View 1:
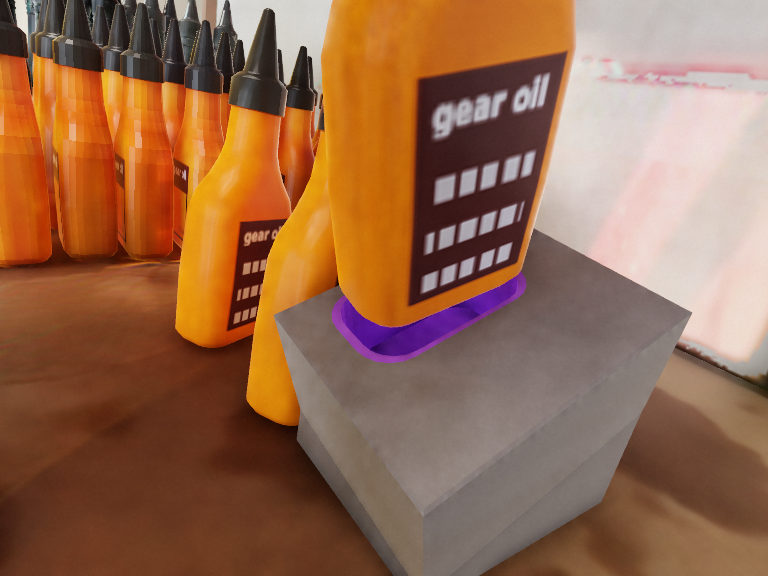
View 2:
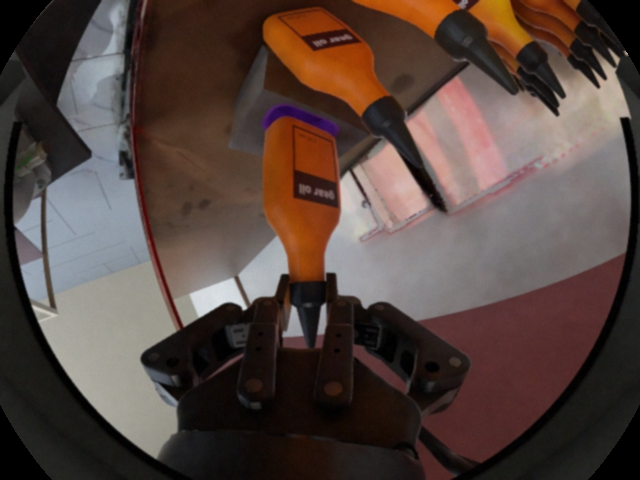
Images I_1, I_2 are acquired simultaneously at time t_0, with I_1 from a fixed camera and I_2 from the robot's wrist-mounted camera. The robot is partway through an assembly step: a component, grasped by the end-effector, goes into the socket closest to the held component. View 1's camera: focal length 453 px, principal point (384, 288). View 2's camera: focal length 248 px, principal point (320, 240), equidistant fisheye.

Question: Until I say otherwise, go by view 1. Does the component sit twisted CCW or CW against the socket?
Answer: It sits twisted 4° CW.
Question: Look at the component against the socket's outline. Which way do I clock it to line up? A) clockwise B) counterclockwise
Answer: B
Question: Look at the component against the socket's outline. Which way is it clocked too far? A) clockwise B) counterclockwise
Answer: A
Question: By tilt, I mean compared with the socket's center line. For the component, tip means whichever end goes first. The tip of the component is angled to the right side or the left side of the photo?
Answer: It is angled to the left side.
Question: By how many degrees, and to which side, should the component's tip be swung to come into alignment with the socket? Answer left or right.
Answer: 3 degrees, right
